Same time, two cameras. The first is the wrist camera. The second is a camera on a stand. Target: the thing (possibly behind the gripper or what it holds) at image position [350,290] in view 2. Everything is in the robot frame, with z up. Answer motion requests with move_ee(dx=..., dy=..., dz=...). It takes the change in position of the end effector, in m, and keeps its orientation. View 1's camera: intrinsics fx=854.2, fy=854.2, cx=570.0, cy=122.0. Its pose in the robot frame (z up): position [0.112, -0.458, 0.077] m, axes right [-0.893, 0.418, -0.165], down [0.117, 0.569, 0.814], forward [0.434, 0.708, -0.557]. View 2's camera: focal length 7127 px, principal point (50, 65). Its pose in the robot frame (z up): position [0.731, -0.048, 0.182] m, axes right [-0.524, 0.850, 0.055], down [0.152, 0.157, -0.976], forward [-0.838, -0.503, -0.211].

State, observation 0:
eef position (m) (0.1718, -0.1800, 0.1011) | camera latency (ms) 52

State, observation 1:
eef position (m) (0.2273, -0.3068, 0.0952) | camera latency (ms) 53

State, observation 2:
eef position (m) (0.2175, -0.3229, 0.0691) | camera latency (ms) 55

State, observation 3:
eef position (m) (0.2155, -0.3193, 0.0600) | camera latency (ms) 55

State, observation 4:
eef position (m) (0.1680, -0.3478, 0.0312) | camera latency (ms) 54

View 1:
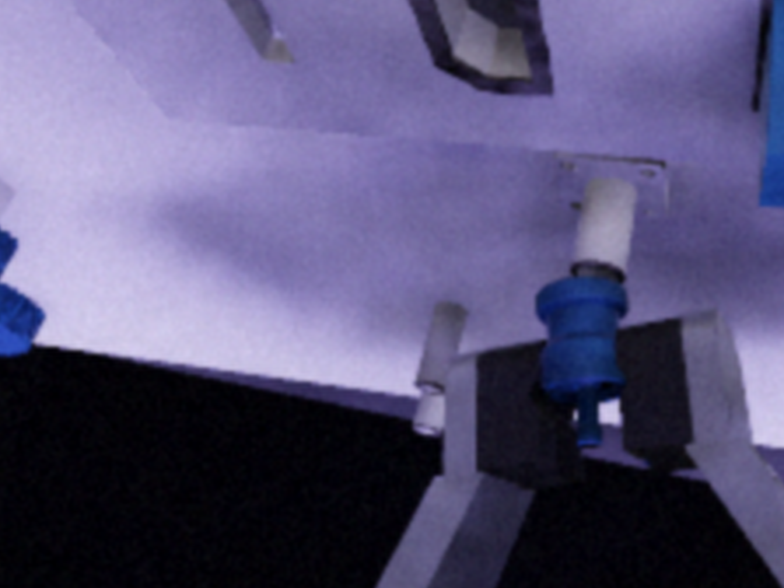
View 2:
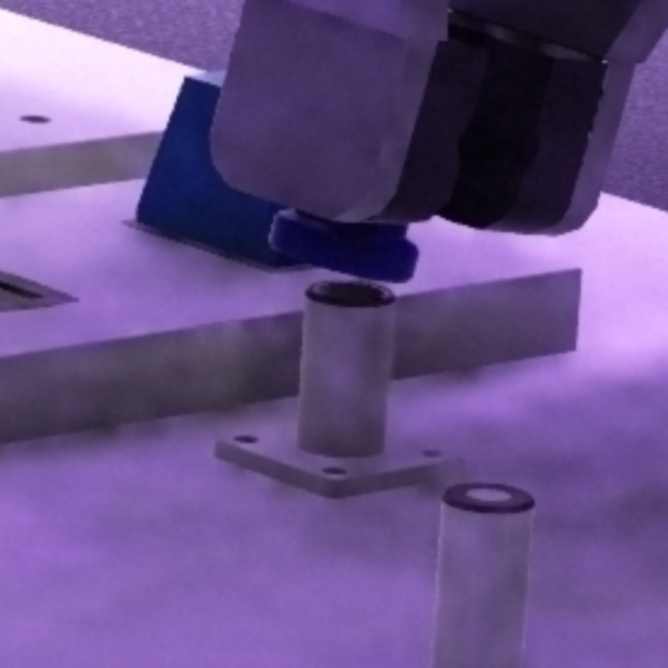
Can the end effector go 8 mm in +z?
move_ee(dx=0.0000, dy=0.0000, dz=0.0080)
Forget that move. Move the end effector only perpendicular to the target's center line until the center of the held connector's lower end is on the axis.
move_ee(dx=-0.0021, dy=0.0002, dz=0.0000)
